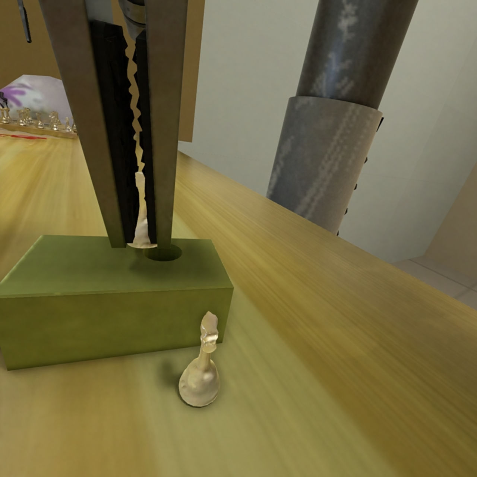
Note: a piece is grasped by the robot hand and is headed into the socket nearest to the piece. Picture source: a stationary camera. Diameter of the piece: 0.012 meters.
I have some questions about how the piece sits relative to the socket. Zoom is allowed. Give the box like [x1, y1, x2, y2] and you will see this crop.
[80, 180, 220, 320]
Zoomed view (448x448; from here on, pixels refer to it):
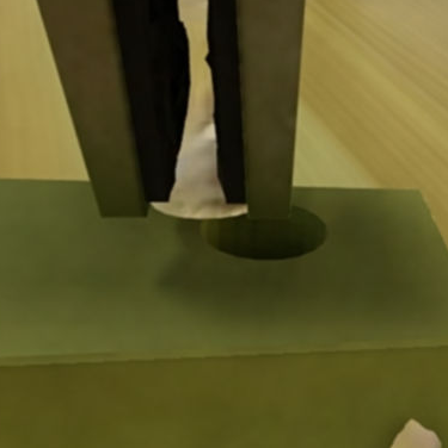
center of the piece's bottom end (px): (209, 198)
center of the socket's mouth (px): (265, 228)
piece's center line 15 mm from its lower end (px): (205, 64)
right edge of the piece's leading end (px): (267, 197)
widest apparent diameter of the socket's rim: 128 px
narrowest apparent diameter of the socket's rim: 59 px
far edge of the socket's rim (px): (265, 200)
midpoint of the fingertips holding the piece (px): (207, 138)
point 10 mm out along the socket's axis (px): (270, 149)
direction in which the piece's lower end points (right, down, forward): [-0.09, 0.94, 0.33]
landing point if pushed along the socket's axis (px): (209, 225)
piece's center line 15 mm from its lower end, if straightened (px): (213, 69)
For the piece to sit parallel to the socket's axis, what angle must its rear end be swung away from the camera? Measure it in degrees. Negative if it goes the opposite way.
-6
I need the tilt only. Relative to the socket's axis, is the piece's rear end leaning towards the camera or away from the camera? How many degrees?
6 degrees away
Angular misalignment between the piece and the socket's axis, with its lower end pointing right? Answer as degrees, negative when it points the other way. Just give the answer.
3
